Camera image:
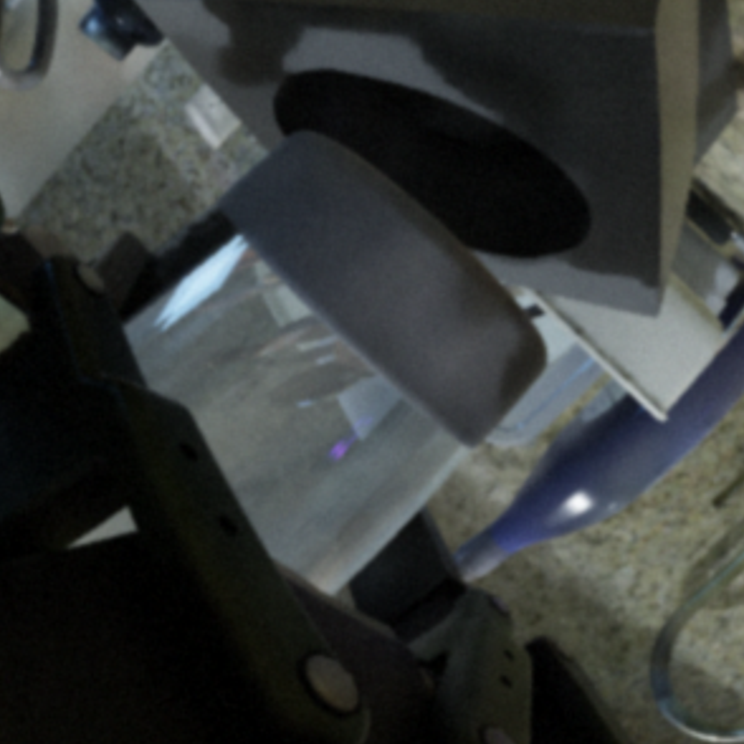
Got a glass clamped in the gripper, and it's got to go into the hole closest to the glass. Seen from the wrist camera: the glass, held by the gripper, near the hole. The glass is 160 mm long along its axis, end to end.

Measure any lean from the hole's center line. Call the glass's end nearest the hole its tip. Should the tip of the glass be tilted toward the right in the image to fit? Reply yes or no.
no
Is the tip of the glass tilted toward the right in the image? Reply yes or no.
yes
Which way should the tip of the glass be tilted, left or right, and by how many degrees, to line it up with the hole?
Left, 19 degrees
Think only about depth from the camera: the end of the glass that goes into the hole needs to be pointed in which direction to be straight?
Away from the camera
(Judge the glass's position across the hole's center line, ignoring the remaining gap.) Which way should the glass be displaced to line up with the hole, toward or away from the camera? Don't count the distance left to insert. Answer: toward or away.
away
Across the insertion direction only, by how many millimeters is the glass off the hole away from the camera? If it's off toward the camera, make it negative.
-5.5 mm
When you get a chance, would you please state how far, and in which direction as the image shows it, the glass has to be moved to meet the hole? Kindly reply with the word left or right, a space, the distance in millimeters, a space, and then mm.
left 5.8 mm
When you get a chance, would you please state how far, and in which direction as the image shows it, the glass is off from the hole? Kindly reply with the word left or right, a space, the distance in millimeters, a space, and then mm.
right 5.8 mm
